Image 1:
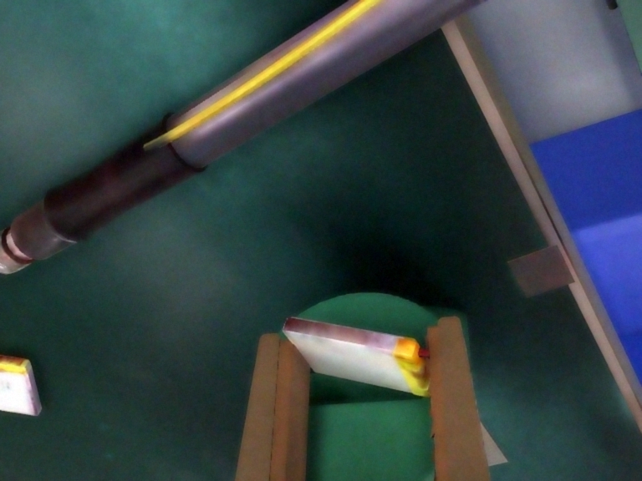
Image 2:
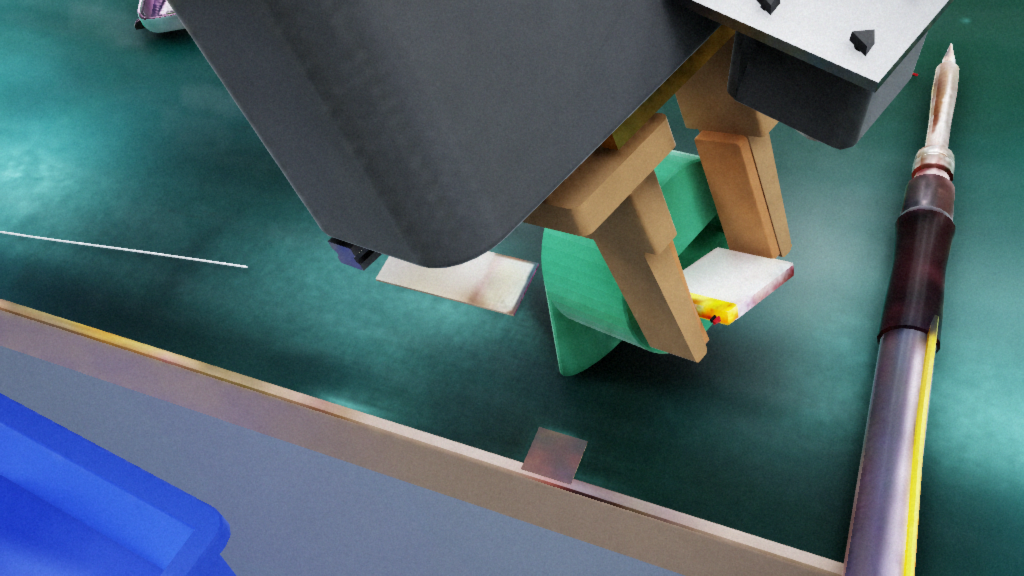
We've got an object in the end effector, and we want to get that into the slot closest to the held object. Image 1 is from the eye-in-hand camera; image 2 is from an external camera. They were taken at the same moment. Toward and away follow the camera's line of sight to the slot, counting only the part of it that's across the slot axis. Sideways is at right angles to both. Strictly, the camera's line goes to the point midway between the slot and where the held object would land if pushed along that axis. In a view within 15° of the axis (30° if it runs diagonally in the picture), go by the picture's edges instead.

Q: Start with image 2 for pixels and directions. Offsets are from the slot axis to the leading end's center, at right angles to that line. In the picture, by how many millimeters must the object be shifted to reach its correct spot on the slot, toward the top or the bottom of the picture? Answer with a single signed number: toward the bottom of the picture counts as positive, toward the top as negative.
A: -4 mm
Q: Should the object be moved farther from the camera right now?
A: Yes
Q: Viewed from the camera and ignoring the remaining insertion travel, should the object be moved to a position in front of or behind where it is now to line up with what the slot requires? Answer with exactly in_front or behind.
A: behind
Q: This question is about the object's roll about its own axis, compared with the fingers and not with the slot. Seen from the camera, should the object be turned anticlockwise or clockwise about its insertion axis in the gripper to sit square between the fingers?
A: Anticlockwise
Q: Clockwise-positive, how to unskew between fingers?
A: -17°
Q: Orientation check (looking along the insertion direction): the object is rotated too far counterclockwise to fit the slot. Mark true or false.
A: False
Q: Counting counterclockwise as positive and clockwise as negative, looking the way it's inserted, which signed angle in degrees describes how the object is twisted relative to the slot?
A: -17°
